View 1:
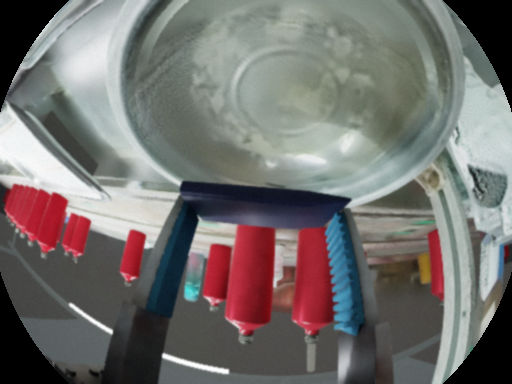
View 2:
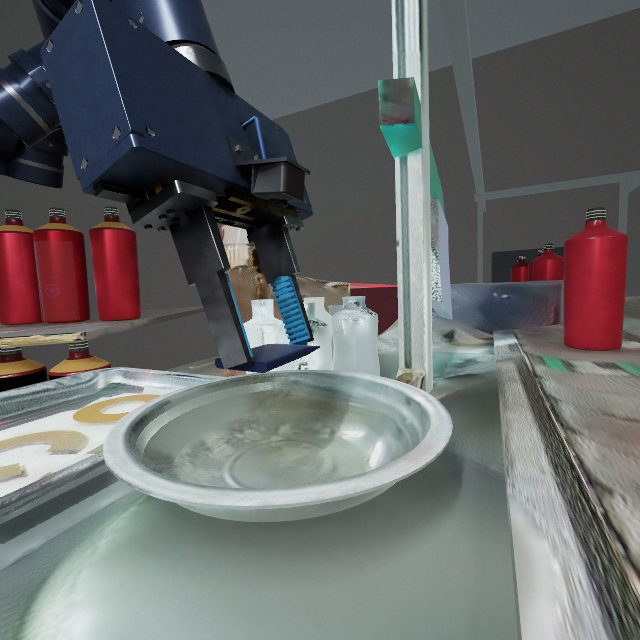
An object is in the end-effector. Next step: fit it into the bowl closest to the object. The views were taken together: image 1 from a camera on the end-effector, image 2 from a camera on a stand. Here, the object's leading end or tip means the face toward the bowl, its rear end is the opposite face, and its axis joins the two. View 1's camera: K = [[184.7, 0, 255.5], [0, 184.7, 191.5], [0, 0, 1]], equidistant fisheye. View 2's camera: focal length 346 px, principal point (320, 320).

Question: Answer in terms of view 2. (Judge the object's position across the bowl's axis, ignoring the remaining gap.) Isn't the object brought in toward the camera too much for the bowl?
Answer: Yes
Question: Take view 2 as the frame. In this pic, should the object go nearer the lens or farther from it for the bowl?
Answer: Farther
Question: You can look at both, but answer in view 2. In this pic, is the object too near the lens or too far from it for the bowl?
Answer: Too near
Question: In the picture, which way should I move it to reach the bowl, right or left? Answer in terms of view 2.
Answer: right
